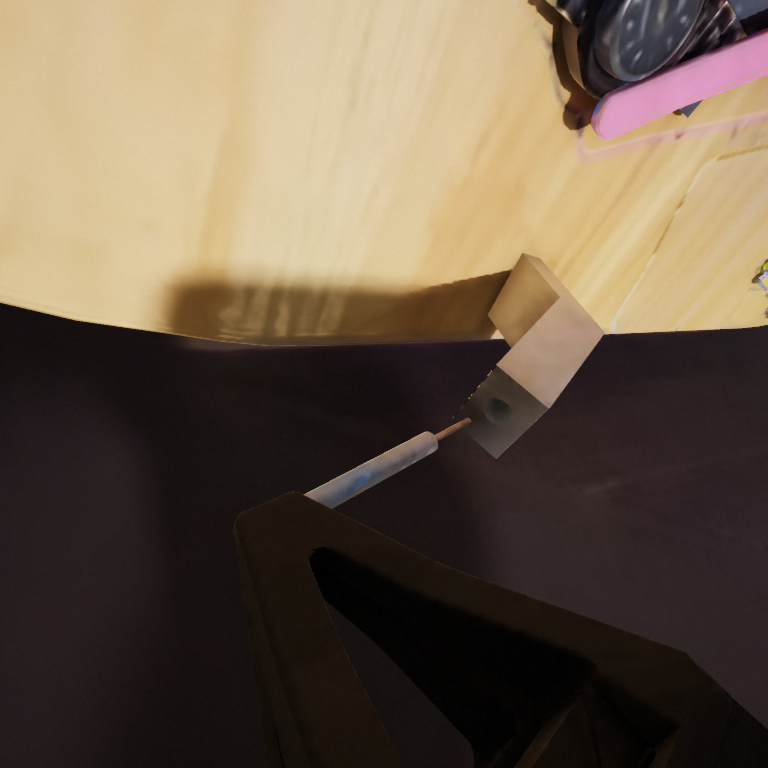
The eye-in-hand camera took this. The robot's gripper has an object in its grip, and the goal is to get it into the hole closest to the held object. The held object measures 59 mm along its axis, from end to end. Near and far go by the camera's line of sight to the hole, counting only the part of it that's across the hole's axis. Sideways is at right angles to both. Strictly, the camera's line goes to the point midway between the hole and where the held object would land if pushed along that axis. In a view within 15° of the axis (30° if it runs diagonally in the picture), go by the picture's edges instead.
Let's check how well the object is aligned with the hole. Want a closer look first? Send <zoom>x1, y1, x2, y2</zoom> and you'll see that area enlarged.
<zoom>360, 380, 520, 540</zoom>
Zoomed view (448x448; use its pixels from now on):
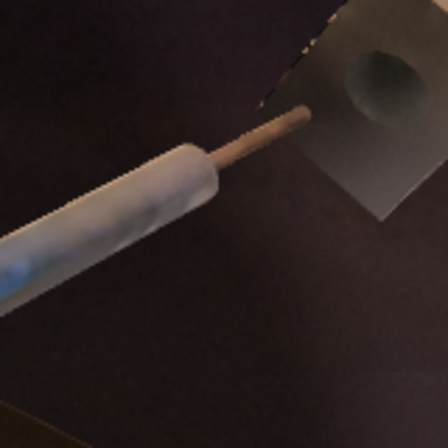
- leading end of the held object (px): (304, 113)
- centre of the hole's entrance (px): (385, 89)
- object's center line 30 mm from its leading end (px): (62, 243)
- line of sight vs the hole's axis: 44 degrees
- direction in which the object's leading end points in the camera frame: [0.75, -0.32, 0.58]
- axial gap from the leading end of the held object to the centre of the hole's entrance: 1.4 mm
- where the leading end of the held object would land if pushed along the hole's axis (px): (311, 105)
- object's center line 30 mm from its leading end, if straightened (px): (126, 313)

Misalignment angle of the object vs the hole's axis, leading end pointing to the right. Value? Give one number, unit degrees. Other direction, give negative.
+15

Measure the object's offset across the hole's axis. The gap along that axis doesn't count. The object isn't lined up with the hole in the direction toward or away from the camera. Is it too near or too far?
Too far

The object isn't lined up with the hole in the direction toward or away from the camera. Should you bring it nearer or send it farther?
Nearer

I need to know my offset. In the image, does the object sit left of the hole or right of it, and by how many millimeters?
Left of it, 4.1 mm
